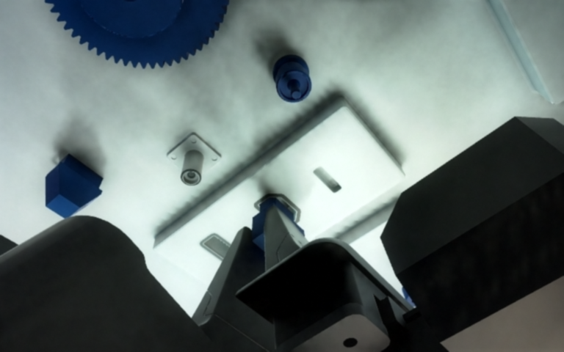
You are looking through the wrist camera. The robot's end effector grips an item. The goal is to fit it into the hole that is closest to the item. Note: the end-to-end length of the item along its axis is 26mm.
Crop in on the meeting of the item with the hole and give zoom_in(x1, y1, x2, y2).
zoom_in(230, 140, 330, 240)
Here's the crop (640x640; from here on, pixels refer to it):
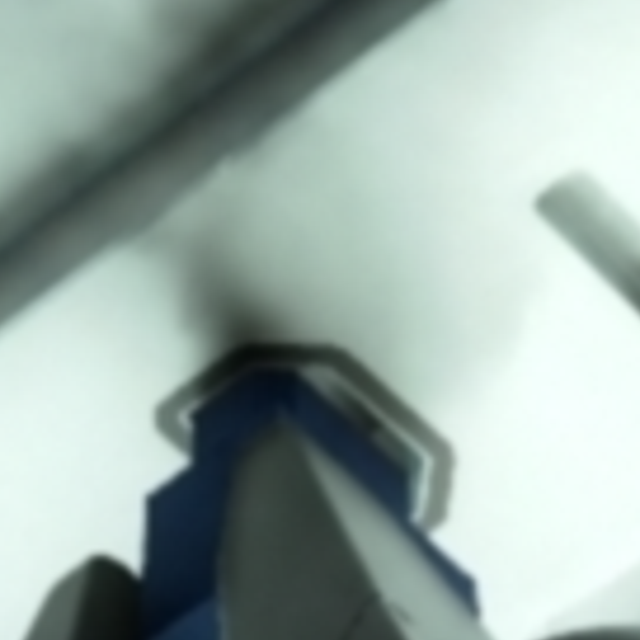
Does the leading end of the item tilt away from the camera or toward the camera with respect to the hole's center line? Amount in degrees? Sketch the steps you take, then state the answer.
If it were straight, the item would be seen about 40° from end-on
It's seen about 37° from end-on
Its rear end leans 40 - 37 = 3° toward the camera, so its leading end points away from the camera
Answer: 3 deg away
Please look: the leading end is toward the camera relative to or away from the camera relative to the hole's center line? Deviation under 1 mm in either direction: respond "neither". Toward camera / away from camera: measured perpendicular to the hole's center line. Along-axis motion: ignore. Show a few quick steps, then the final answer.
Leading end at x=310, y=451, hole at x=321, y=452
Gap along the axis ≈ 1.8 mm
Pushed straight in, it lands at x=308, y=436
Its miss has a component of 17.9 px toward the camera
Scale that way ≈ 10.58 px/mm
Offset = 17.9 / 10.58 = 1.7 mm
Answer: toward
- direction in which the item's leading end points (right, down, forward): [-0.02, -0.53, 0.85]
